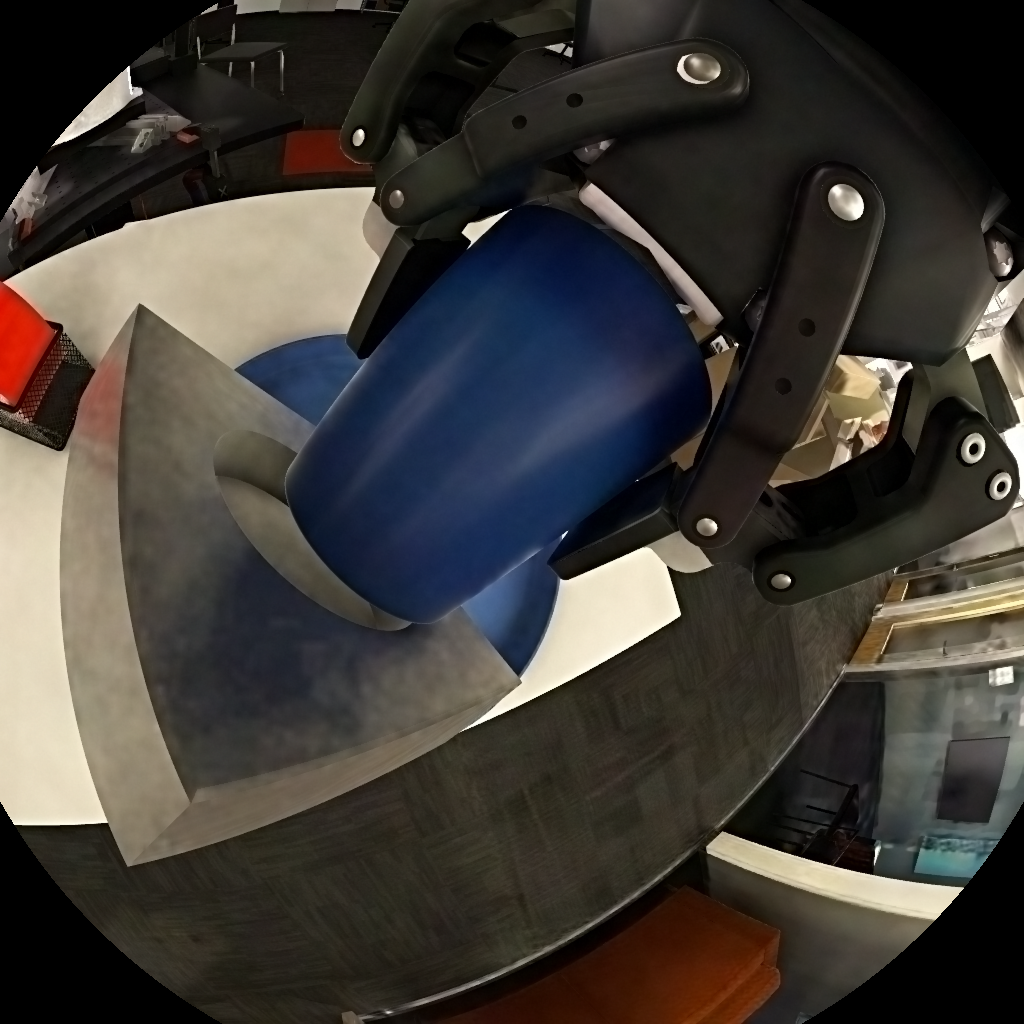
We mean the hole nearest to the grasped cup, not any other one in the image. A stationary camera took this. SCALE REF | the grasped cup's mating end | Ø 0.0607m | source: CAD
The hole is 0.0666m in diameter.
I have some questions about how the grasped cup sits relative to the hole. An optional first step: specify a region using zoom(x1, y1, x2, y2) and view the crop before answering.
zoom(40, 180, 610, 750)
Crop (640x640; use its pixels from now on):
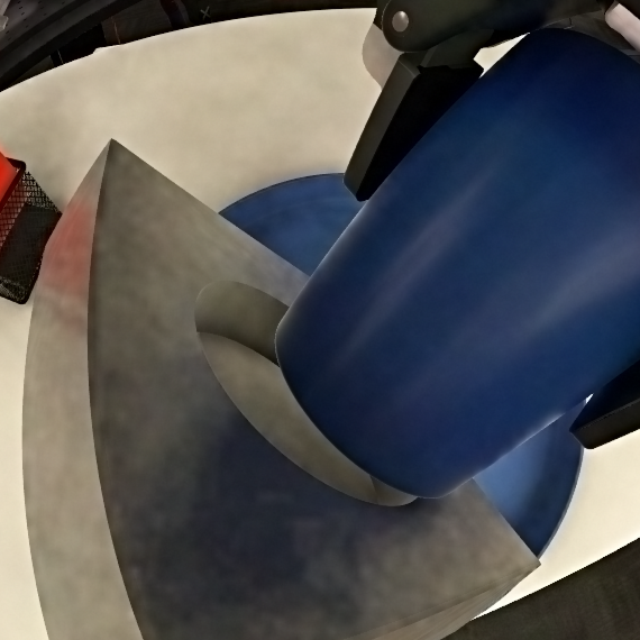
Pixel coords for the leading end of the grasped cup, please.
(368, 404)
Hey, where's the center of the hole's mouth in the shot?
(317, 384)
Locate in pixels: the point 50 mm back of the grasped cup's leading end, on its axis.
(522, 256)
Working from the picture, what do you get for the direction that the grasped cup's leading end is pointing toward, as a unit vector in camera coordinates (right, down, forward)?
[-0.73, 0.67, 0.07]
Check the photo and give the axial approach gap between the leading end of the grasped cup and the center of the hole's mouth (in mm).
3 mm
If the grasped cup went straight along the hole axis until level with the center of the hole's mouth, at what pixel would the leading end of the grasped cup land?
(361, 411)
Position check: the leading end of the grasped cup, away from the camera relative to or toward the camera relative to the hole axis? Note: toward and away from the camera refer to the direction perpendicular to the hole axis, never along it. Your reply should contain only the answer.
Away
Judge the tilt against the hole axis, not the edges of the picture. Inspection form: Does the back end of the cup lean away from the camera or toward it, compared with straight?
The back end leans 3° toward the camera.
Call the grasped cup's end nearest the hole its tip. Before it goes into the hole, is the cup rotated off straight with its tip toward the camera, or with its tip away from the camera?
It's rotated with its tip away from the camera.
